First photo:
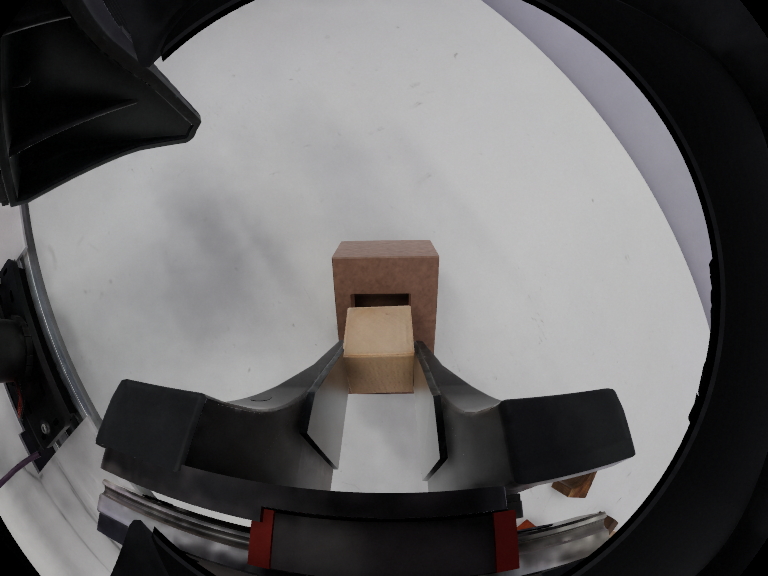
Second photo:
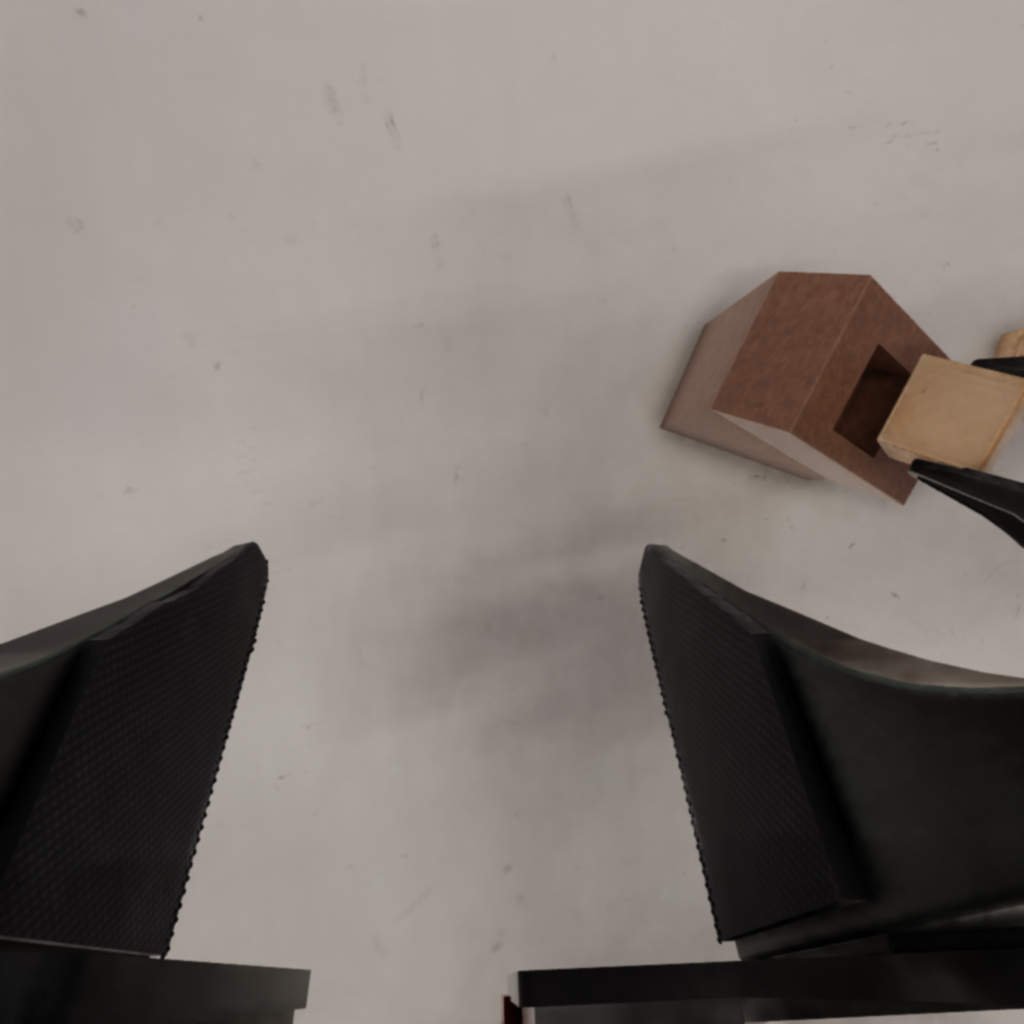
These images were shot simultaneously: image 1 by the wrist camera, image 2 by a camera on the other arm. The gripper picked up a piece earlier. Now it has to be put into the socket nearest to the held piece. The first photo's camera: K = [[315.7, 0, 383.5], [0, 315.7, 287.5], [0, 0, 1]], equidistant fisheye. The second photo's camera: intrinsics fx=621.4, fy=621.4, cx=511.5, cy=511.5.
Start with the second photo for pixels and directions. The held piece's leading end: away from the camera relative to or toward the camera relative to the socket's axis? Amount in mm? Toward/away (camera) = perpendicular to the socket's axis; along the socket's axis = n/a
1.9 mm toward
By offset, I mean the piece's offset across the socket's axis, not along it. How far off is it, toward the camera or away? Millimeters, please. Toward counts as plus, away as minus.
+1.9 mm
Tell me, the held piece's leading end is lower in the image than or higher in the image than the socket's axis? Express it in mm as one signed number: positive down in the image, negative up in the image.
-0.5
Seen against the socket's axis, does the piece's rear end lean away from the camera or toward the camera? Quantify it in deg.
18° away
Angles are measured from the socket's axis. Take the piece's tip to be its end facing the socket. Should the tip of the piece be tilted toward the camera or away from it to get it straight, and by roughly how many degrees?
Away from the camera, 18°
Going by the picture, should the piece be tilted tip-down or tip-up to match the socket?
tip-down
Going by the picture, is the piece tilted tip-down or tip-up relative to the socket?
tip-up
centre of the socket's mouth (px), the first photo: [381, 320]
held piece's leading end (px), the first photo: [380, 327]
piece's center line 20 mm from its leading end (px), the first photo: [380, 358]
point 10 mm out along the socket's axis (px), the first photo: [380, 329]
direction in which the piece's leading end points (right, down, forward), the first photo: [0.00, -0.65, 0.76]
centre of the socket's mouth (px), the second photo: [876, 403]
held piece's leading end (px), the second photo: [903, 408]
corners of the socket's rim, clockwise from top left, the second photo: [878, 343], [917, 379], [873, 458], [832, 429]
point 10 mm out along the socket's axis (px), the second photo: [903, 409]
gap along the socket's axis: 11.0 mm
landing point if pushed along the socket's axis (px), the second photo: [873, 401]
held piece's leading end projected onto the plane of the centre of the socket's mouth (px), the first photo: [381, 317]
